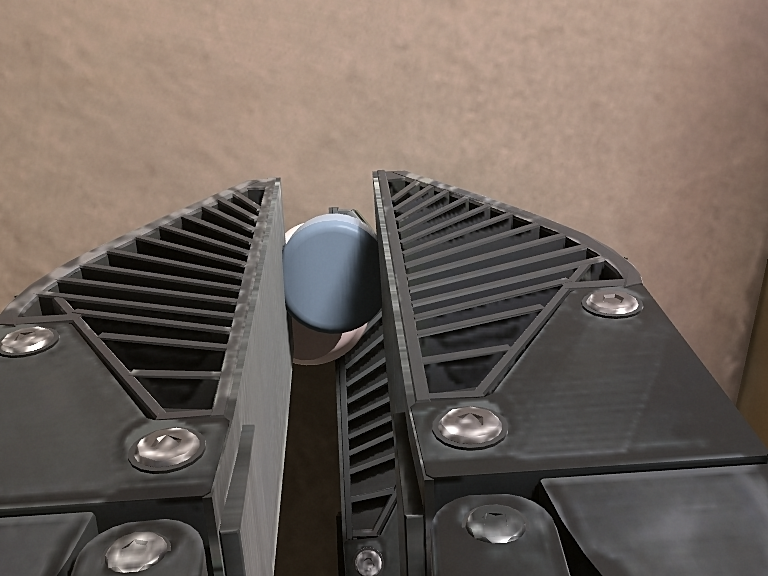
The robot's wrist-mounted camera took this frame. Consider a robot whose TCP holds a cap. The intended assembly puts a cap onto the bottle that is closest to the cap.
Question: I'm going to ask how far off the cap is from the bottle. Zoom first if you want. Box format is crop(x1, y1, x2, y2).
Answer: crop(70, 60, 450, 440)
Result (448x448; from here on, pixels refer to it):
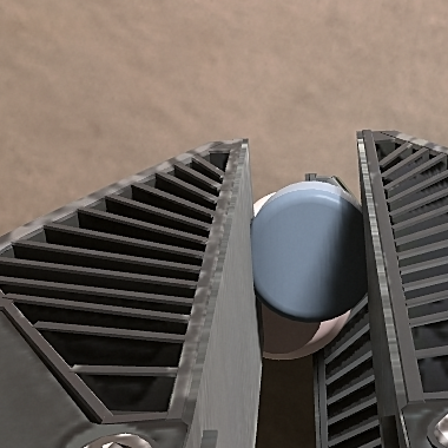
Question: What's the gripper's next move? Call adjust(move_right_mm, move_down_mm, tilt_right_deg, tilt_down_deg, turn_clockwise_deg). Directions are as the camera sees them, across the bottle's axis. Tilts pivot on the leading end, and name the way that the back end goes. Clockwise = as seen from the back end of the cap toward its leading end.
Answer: adjust(-4.4, 8.9, 1, 0, 0)
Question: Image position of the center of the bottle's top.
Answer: x=277, y=310
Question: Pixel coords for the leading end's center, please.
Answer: x=312, y=241
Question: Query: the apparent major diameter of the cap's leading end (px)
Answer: 122 px
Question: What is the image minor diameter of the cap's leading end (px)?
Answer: 119 px
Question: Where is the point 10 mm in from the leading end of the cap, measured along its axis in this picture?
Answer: x=310, y=251
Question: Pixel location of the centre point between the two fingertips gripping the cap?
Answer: x=310, y=234
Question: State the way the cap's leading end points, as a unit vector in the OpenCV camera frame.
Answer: [-0.04, -0.15, 0.99]
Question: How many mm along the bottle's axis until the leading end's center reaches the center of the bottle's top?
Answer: Hard to tell when looking along the axis: probably 0 to 6 mm. A side view would help.
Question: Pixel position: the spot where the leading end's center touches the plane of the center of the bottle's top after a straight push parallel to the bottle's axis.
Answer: x=312, y=240
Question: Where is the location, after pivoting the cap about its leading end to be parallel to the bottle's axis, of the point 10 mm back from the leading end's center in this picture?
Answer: x=311, y=251
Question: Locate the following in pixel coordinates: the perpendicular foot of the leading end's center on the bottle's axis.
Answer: x=277, y=311
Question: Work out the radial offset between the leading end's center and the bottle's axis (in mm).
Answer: 9.9 mm
